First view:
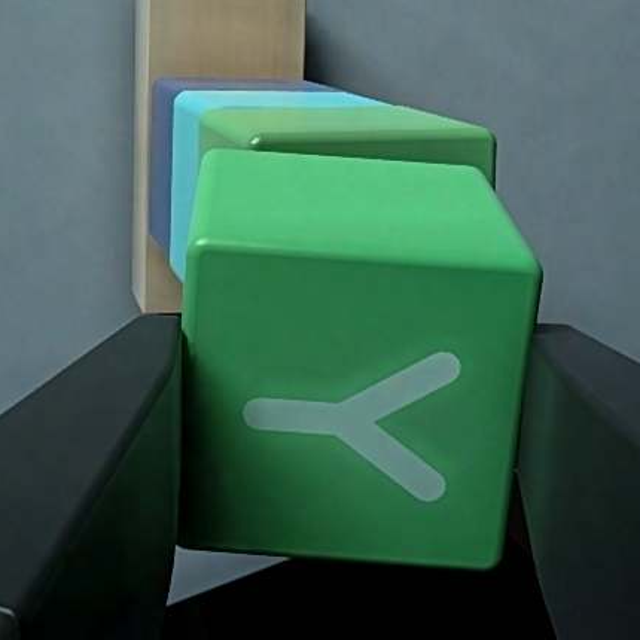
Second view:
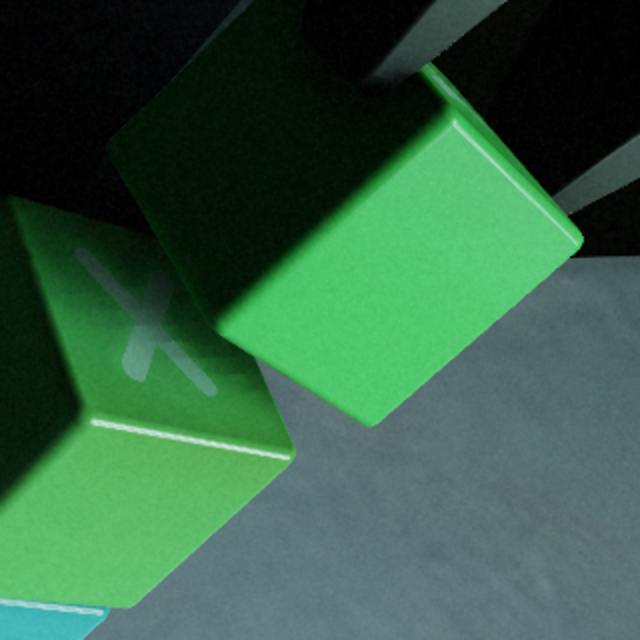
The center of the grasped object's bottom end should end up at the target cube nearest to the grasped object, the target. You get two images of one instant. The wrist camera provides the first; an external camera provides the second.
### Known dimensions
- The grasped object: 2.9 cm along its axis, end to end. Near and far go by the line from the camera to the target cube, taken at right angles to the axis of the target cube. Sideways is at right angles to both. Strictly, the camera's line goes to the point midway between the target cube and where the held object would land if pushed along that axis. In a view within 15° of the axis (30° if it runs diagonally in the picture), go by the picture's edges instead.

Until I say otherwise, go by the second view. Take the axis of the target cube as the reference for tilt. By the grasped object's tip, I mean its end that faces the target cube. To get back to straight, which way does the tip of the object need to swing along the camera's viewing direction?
Away from the camera
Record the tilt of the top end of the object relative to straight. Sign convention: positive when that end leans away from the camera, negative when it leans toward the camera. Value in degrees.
15°
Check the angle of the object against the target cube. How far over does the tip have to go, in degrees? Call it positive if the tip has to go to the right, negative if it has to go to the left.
+3°
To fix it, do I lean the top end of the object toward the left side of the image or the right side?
Left side
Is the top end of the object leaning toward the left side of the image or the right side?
Right side
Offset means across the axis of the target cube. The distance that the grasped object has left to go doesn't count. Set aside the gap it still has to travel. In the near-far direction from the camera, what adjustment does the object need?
Move it nearer the camera.
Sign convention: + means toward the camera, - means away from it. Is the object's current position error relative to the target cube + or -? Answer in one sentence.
The error is -.
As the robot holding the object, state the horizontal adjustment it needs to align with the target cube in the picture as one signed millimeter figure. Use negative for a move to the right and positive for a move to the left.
+4 mm
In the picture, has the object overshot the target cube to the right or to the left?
It has overshot to the right.
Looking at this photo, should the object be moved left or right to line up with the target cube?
It should be moved left.
